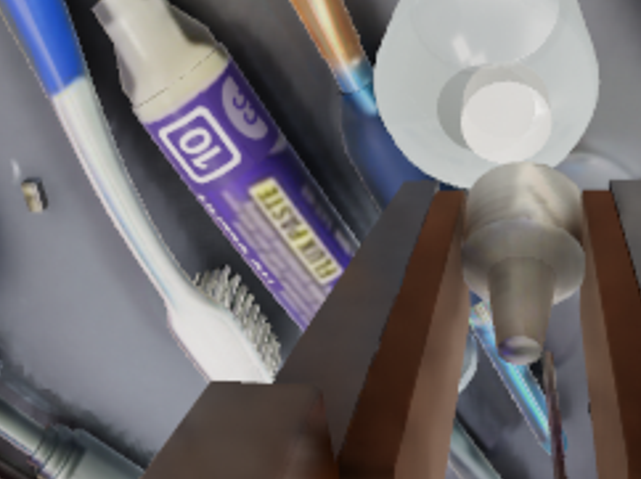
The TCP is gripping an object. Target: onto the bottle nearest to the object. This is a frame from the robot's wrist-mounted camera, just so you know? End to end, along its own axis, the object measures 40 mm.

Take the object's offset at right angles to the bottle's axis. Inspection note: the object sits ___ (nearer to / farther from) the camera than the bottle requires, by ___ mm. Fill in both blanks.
Farther from, 9.1 mm
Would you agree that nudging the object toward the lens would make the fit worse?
No
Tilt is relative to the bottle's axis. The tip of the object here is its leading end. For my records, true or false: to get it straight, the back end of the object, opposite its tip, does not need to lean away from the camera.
True
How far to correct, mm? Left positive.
1.2 mm
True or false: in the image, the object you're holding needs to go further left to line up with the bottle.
True
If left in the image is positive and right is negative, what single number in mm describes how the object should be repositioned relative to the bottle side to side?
+1.2 mm
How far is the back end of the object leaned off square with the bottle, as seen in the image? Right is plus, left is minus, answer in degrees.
-5.0°
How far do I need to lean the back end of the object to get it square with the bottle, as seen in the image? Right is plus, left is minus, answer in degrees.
5.0°
